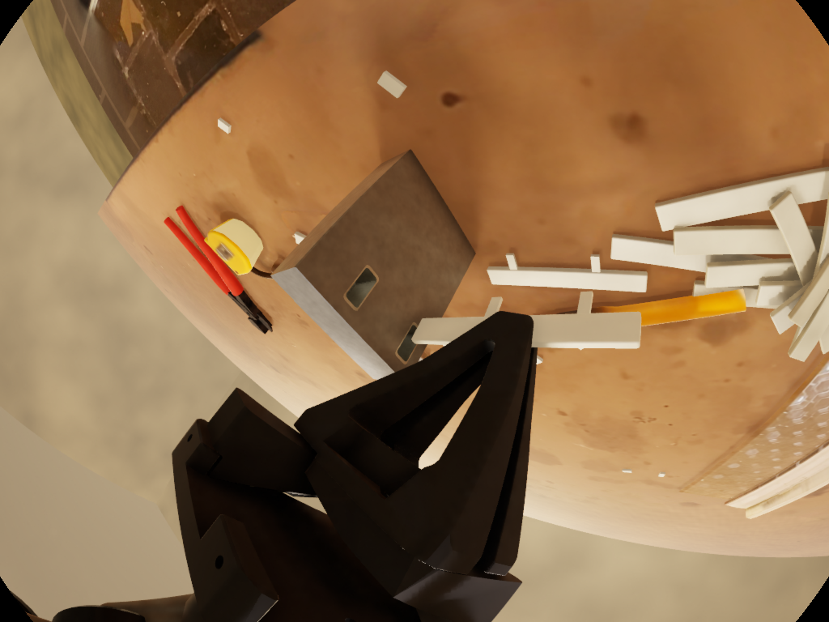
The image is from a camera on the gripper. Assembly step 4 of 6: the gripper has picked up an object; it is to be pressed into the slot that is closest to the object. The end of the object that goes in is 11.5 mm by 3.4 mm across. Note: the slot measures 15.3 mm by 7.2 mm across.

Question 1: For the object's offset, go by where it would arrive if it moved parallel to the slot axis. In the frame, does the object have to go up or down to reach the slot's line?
It has to go down in the frame.

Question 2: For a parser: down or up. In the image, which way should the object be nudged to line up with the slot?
down

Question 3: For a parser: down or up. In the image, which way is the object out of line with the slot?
up

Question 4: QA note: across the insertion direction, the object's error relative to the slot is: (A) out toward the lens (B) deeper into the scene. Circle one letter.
B

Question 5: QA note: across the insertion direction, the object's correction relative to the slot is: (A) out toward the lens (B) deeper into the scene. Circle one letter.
A
